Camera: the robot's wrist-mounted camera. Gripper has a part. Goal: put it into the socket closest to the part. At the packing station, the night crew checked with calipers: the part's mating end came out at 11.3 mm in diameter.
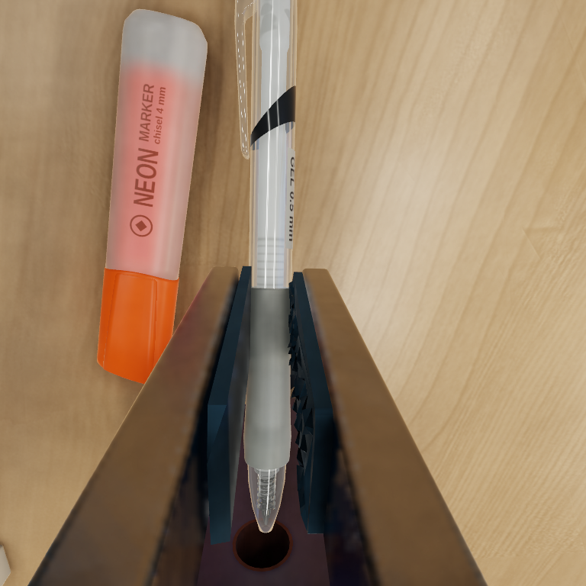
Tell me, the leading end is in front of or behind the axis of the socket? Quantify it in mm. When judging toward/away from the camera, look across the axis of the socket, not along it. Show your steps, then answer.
Leading end at [265, 528], socket at [262, 542]
Gap along the axis ≈ 2.1 mm
Pushed straight in, it lands at [265, 535]
Its miss has a component of 7.5 px away from the viewer
Scale that way ≈ 3.6 px/mm
Offset = 7.5 / 3.6 = 2.1 mm
Answer: Behind, 2.1 mm

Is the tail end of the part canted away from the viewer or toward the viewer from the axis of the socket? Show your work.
If it were straight, the part would be seen about 43° from end-on
It's seen about 56° from end-on
Its tail end leans 56 - 43 = 13° away from the viewer, so its leading end points toward the viewer
Answer: Away

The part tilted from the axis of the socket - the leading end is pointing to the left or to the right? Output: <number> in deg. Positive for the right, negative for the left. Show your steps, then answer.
Leading end at [265, 528]
50 mm back along its center line: [268, 325]
If it were straight, that would be at [267, 340]
The difference has a component of 0.9 px to the right
At about 4.53 px/mm, that's 0.9 / 4.53 = 0.2 mm
Its tail end leans asin(0.2 / 50) = 0° that way
Answer: 0

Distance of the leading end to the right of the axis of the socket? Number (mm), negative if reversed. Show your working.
Leading end at [265, 528], socket at [262, 542]
Gap along the axis ≈ 2.1 mm
Pushed straight in, it lands at [265, 535]
Its miss has a component of 2.9 px to the right
Scale that way ≈ 4.12 px/mm
Offset = 2.9 / 4.12 = 0.7 mm
Answer: +0.7
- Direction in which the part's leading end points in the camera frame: [-0.02, 1.00, 0.07]
